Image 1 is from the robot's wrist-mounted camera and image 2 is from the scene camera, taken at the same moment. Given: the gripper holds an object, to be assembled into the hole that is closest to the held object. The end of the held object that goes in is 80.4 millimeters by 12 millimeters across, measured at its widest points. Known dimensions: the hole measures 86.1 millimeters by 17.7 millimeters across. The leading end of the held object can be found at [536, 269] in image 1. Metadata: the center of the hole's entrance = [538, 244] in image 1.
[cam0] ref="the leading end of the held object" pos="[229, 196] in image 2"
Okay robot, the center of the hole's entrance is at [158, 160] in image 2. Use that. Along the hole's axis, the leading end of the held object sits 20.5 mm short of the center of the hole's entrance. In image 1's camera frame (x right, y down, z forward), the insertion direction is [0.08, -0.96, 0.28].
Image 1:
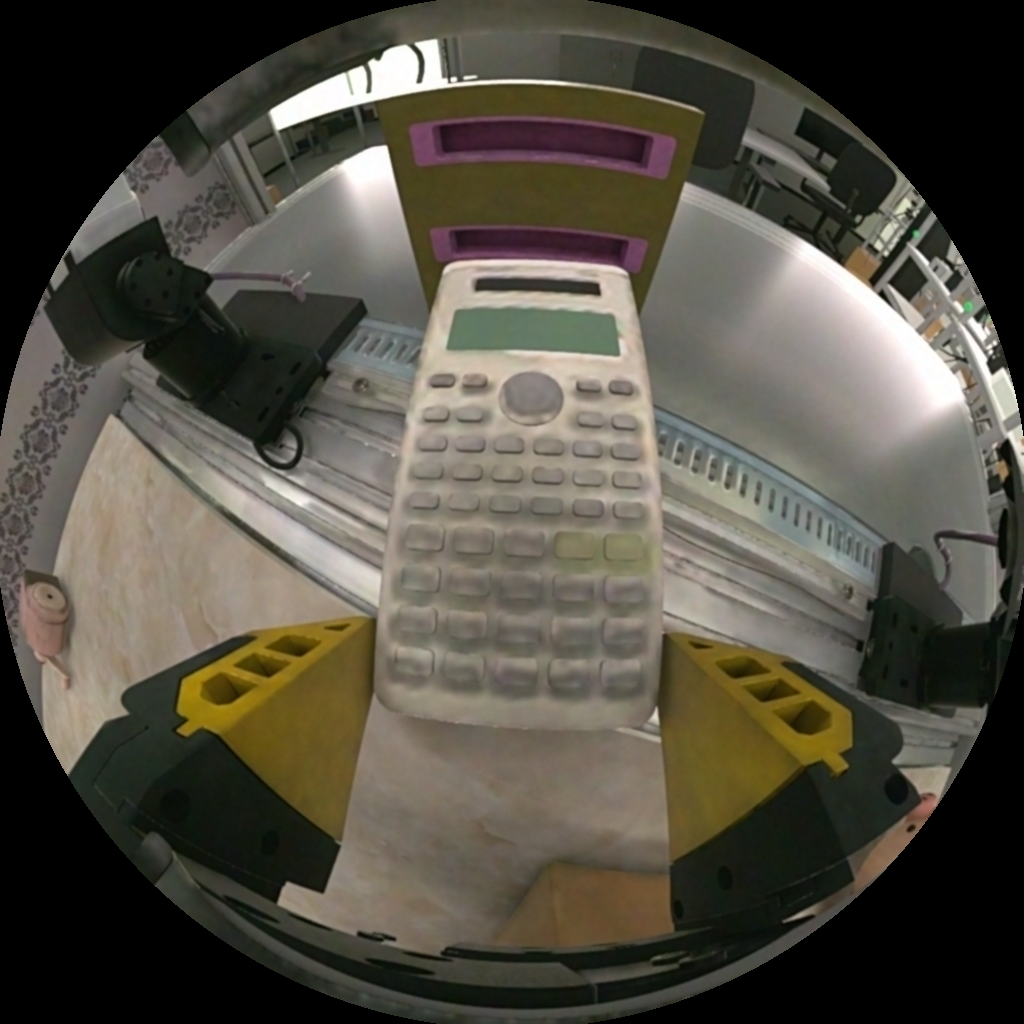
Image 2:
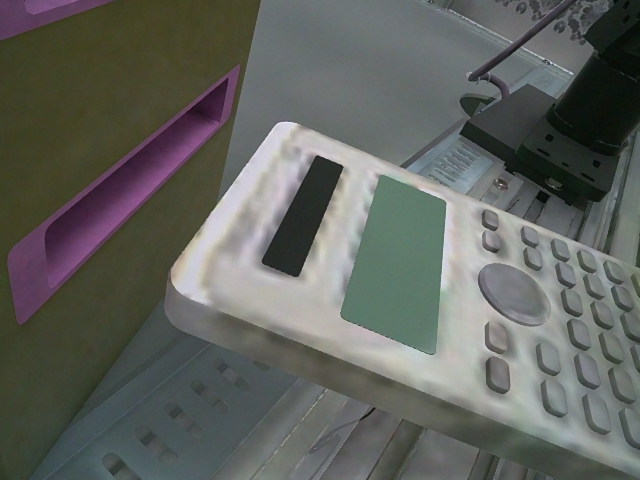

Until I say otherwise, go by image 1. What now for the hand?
It's lined up and straight, so slide it straight in.
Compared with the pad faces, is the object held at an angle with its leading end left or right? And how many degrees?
1° right
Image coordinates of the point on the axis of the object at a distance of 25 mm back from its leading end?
[535, 302]
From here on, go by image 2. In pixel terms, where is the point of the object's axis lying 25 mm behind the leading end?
[316, 232]
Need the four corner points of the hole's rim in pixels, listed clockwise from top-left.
[43, 229], [229, 76], [220, 123], [49, 291]
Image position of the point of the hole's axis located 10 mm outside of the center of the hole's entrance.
[194, 175]
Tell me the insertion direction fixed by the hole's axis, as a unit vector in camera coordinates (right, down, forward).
[-0.92, -0.39, 0.00]
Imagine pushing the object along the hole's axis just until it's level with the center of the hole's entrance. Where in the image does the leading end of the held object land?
[157, 166]
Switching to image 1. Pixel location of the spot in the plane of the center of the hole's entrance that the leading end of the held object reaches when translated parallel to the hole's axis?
[537, 247]
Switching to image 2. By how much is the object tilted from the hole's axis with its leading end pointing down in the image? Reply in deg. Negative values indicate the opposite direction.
1
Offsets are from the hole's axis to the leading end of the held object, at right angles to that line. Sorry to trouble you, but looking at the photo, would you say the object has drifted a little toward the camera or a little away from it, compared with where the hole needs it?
away
